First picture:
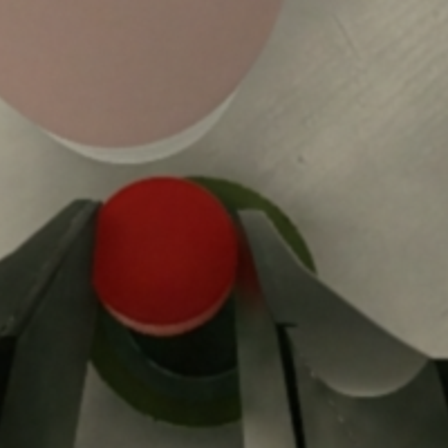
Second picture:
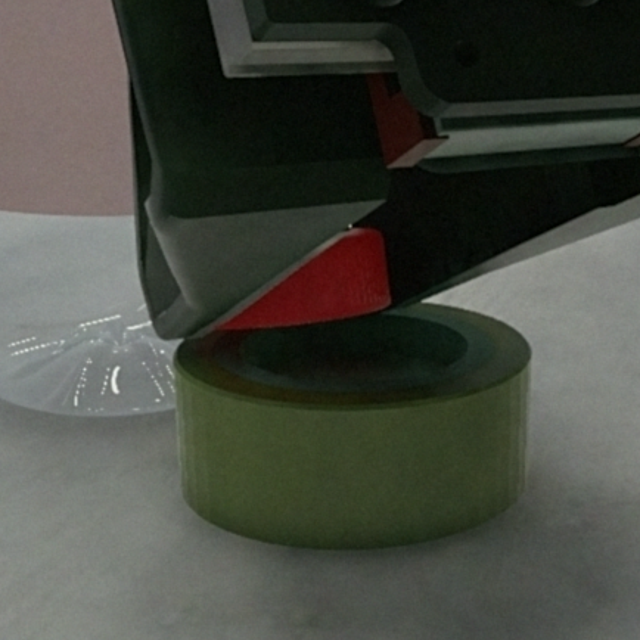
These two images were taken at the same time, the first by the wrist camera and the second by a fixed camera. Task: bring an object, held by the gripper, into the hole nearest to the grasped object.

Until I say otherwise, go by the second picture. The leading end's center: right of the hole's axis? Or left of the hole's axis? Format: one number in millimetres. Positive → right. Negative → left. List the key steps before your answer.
Leading end at [288, 312], hole at [355, 344]
Gap along the axis ≈ 4.2 mm
Pushed straight in, it lands at [288, 339]
Its miss has a component of 66.1 px left
Scale that way ≈ 6.6 px/mm
Offset = 66.1 / 6.6 = 10.0 mm
Final answer: -10.0
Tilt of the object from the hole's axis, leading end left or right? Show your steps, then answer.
Leading end at [288, 312]
10 mm back along its center line: [281, 247]
If it were straight, that would be at [286, 248]
The difference has a component of 5.1 px left
At about 6.7 px/mm, that's 5.1 / 6.7 = 0.8 mm
Its rear end leans asin(0.8 / 10) = 5° that way, so its leading end points right
Final answer: right
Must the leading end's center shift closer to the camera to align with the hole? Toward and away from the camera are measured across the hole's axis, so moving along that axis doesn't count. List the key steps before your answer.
Leading end at [288, 312], hole at [355, 344]
Gap along the axis ≈ 4.2 mm
Pushed straight in, it lands at [288, 339]
Its miss has a component of 7.2 px farther from the camera
Scale that way ≈ 1.96 px/mm
Offset = 7.2 / 1.96 = 3.7 mm
Final answer: yes
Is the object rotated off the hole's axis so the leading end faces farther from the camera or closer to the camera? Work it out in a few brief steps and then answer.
Leading end at [288, 312]
10 mm back along its center line: [281, 247]
If it were straight, that would be at [286, 248]
The difference has a component of 2.5 px farther from the camera
At about 1.51 px/mm, that's 2.5 / 1.51 = 1.7 mm
Its rear end leans asin(1.7 / 10) = 10° that way, so its leading end points closer to the camera
Final answer: closer
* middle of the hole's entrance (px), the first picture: [197, 297]
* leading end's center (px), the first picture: [163, 259]
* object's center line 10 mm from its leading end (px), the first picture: [161, 248]
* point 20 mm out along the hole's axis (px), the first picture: [196, 297]
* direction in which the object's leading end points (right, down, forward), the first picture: [0.02, 0.43, 0.90]
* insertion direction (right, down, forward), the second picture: [-0.02, 0.96, 0.28]
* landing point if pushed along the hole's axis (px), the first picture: [164, 260]
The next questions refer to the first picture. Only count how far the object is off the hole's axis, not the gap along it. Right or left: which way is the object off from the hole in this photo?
It's off to the left.
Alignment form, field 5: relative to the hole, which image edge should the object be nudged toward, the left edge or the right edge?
Right edge
